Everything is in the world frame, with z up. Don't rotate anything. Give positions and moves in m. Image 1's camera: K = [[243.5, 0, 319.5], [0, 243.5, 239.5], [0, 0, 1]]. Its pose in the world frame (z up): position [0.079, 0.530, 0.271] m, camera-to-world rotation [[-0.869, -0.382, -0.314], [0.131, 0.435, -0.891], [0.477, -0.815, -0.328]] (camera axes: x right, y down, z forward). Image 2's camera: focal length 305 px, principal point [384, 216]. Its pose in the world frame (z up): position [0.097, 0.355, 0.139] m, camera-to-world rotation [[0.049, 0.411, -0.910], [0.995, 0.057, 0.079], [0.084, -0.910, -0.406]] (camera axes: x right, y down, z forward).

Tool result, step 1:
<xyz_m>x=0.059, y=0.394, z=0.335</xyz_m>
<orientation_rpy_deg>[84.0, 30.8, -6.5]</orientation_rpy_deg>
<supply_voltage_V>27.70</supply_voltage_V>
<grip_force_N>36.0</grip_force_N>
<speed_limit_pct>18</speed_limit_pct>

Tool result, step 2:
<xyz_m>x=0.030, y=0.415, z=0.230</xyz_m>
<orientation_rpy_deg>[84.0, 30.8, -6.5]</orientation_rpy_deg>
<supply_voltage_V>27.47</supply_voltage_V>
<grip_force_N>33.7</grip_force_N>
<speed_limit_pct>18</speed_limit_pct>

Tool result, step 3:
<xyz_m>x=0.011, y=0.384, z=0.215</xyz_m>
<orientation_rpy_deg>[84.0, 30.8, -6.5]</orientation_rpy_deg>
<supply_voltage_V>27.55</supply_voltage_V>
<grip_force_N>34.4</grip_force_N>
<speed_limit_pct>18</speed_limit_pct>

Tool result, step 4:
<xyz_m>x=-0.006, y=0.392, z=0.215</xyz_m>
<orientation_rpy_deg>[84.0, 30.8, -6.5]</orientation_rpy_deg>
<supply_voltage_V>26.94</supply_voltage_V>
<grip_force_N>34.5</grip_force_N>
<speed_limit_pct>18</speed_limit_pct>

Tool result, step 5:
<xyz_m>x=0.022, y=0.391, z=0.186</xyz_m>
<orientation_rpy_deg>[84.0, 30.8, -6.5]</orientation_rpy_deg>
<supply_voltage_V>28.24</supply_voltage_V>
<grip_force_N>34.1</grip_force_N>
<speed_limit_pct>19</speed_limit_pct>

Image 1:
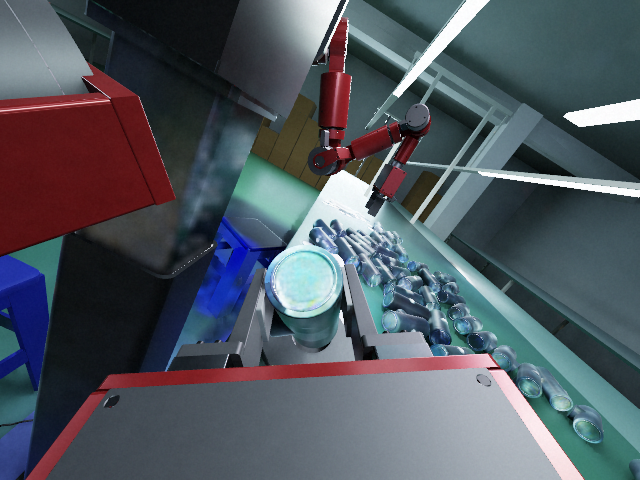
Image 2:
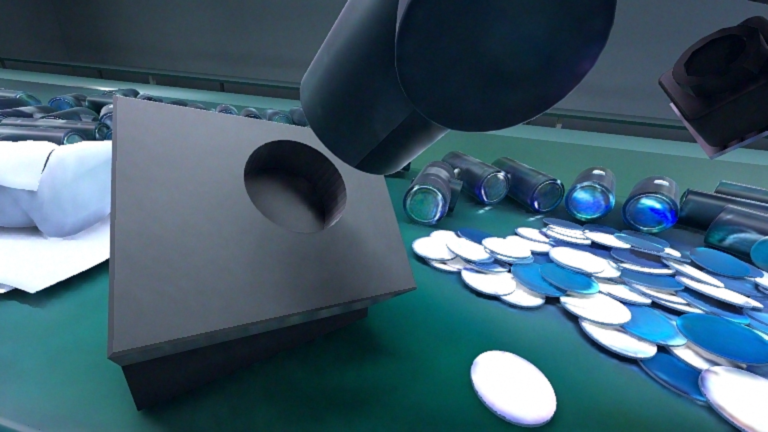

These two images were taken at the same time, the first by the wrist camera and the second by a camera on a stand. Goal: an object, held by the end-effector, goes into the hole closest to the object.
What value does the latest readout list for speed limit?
19%
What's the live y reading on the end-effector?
0.391
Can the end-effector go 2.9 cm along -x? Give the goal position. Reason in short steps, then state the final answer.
Now at x=0.022, y=0.391, z=0.186
Move by x=-0.029, y=0.000, z=0.000
x: 0.022 - 0.029 = -0.007
y: 0.391 + 0.000 = 0.391
z: 0.186 + 0.000 = 0.186
Final answer: x=-0.007, y=0.391, z=0.186
